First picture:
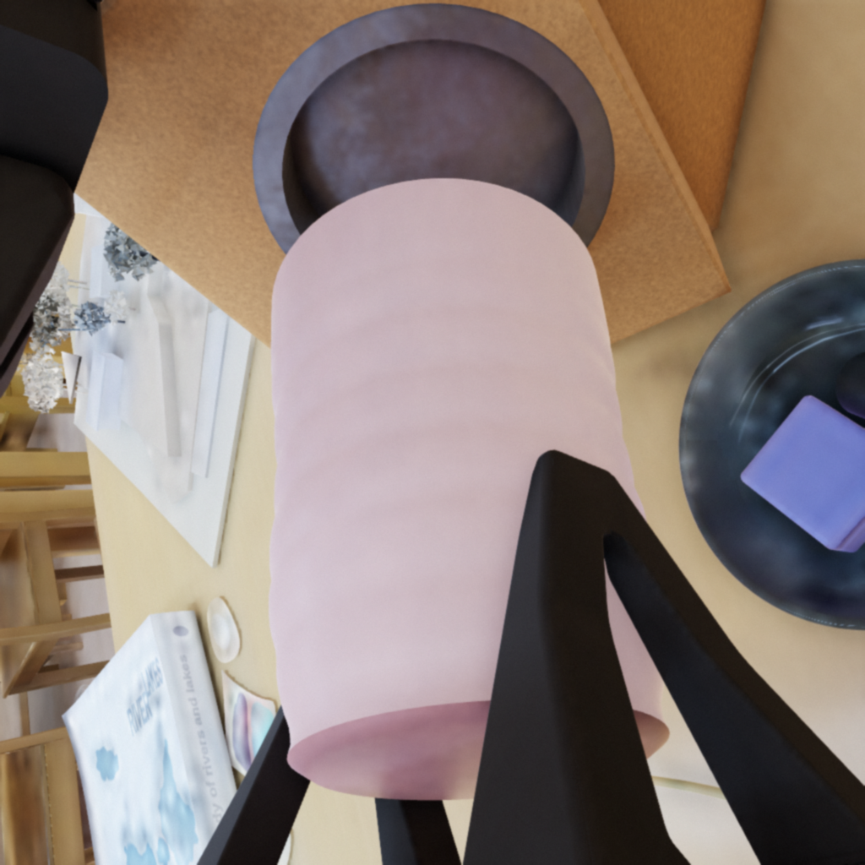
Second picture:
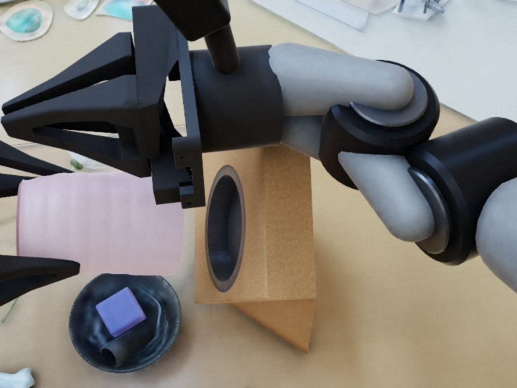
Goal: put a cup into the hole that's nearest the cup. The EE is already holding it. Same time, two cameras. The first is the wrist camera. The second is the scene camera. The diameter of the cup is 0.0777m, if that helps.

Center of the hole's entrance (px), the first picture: (433, 193)
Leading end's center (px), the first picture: (435, 314)
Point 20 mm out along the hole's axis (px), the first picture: (433, 242)
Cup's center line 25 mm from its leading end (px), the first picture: (441, 394)
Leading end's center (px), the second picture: (173, 221)
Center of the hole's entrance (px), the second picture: (223, 228)
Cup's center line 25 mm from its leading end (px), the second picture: (138, 221)
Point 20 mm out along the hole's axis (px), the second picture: (196, 227)
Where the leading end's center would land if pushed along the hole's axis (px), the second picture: (219, 223)
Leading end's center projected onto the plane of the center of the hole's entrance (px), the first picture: (435, 223)

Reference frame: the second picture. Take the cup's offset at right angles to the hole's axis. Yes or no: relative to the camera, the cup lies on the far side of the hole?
Yes

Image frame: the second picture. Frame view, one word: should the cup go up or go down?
down

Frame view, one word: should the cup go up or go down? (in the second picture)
down

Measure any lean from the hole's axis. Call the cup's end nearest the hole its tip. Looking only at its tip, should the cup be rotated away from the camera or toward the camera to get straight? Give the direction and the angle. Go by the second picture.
Away from the camera, 3°

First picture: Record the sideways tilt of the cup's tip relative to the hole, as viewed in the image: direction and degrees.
Left, 3°

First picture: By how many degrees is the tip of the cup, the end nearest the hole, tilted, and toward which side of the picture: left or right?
3° to the left

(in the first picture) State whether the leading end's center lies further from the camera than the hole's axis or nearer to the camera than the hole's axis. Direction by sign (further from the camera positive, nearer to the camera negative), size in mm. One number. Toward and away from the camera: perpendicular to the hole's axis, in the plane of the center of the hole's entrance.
9.5
